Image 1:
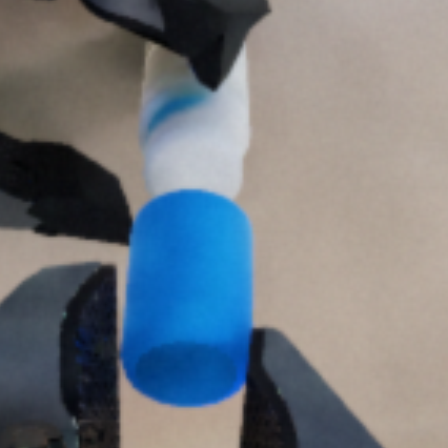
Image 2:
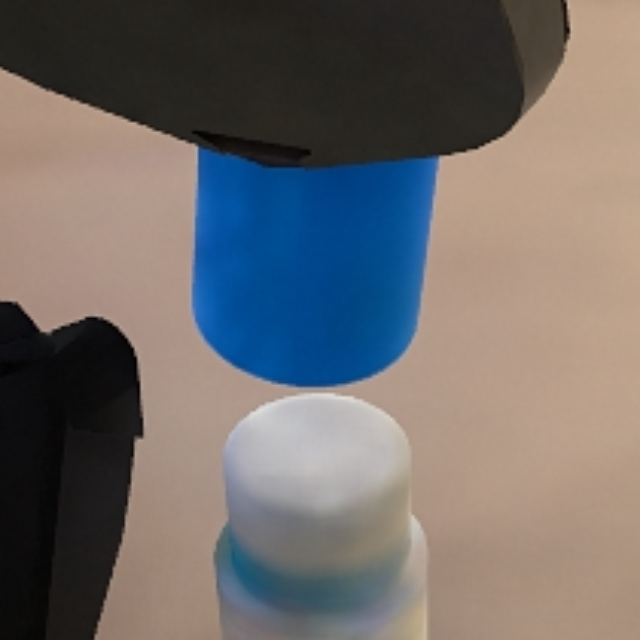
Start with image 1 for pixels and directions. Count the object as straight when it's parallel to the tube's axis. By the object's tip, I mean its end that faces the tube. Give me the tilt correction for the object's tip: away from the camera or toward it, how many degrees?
Away from the camera, 6°
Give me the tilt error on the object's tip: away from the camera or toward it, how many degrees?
Toward the camera, 6°
